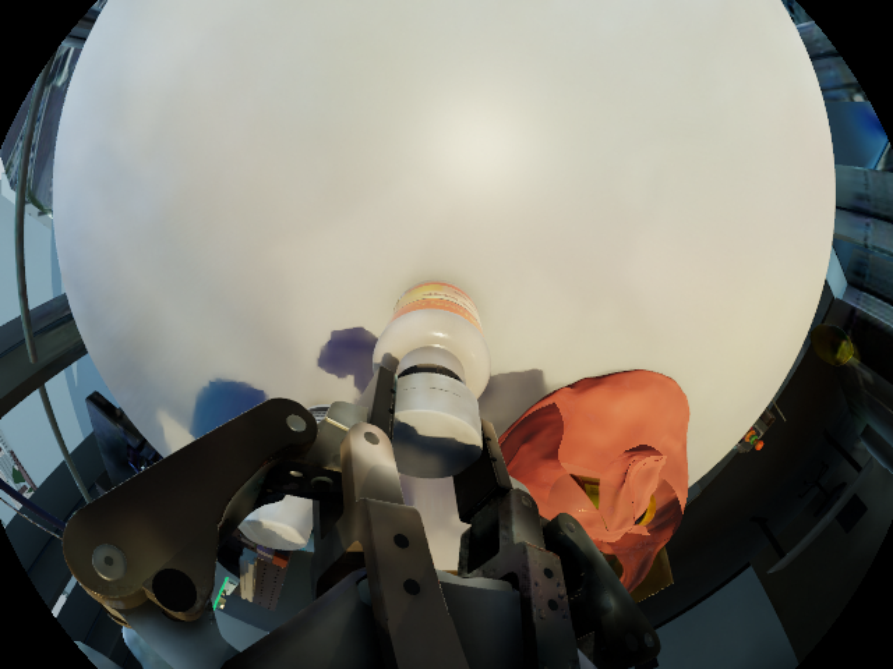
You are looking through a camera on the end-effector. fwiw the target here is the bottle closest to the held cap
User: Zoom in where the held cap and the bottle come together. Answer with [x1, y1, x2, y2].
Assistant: [350, 300, 510, 460]
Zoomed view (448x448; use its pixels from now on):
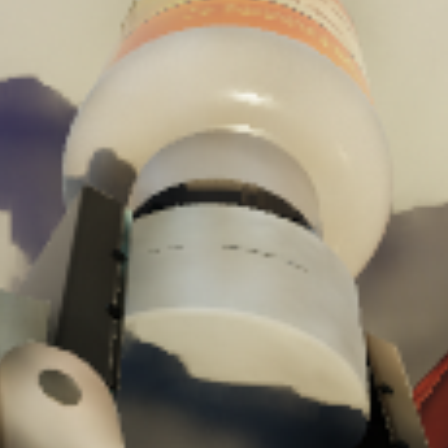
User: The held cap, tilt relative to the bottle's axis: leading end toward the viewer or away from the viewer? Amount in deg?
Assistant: 11° toward
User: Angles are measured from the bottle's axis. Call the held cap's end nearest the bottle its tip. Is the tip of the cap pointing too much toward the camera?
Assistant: Yes
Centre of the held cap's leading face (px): x=219, y=310
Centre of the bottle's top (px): x=218, y=273
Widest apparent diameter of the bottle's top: 213 px
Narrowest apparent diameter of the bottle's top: 177 px
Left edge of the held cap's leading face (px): x=83, y=294
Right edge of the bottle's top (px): x=325, y=282
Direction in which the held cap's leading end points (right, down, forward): [0.03, -0.55, 0.84]
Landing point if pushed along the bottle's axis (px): x=222, y=276
